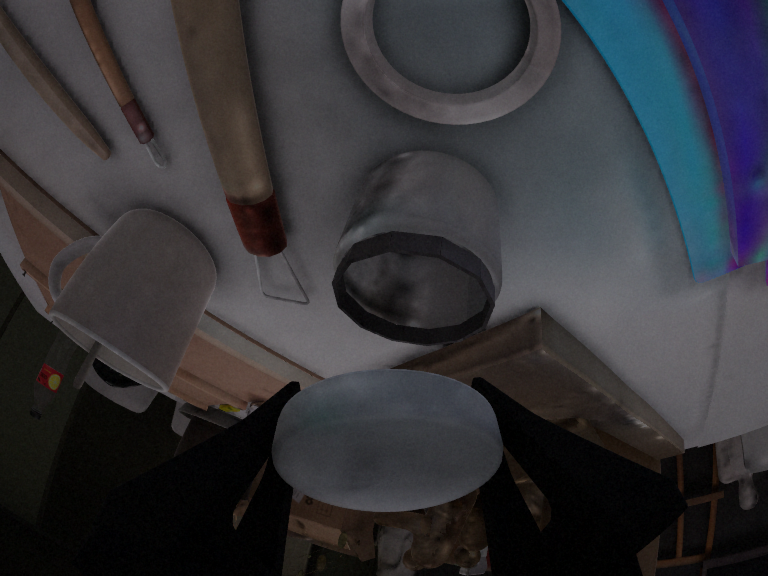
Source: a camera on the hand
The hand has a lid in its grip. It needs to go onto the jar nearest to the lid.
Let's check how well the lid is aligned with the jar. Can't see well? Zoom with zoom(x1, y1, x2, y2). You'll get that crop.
zoom(230, 156, 650, 576)
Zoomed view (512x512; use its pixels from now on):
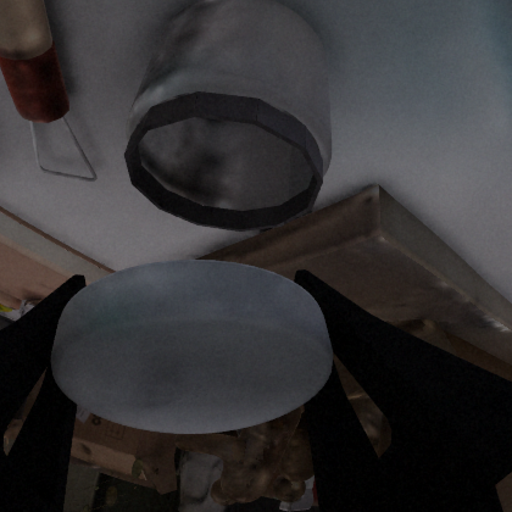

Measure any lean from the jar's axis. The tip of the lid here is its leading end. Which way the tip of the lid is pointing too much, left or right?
It points too much to the left.

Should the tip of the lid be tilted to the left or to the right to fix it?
The tip should be tilted to the right.

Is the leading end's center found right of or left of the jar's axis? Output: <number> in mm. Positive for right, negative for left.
0.6

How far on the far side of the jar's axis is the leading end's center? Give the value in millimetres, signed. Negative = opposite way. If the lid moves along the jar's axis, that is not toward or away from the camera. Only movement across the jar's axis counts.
2.3

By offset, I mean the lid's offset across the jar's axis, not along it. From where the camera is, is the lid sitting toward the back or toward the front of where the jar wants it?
back

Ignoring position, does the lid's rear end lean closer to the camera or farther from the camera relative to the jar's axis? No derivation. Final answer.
closer

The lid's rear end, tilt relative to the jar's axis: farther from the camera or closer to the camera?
closer
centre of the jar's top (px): [221, 183]
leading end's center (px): [191, 349]
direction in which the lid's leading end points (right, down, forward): [-0.01, -0.54, 0.84]
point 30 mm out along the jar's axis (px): [201, 287]
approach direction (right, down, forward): [0.19, -0.79, 0.59]
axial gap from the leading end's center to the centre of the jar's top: 44.6 mm
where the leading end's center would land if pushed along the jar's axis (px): [222, 188]
